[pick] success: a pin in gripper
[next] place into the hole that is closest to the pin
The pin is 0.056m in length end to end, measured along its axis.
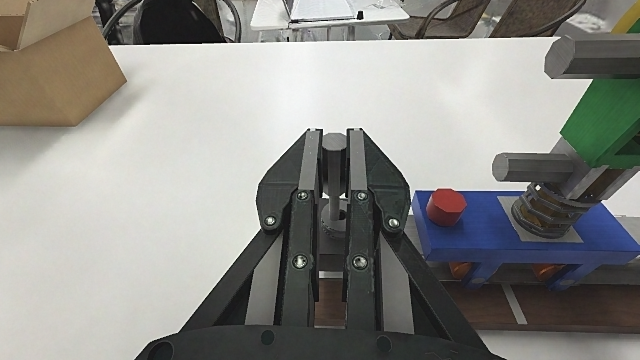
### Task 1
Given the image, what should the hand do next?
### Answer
Swing the pin's top 2° toward the camera, pivoting on its lower end. Shift the pin 3.6 mm right and 5.5 mm away from the camera. Then guide it straight in.
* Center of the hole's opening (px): (340, 214)
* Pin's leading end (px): (334, 218)
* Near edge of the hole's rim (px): (340, 219)
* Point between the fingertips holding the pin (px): (334, 154)
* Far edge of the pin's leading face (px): (334, 214)
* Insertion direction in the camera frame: [0.02, 0.70, 0.71]
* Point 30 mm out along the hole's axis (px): (341, 180)
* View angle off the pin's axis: 39°
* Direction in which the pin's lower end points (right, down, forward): [0.03, 0.73, 0.68]
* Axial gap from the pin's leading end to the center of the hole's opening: 3.5 mm
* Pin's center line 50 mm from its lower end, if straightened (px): (335, 153)
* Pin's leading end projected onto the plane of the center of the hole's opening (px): (334, 221)
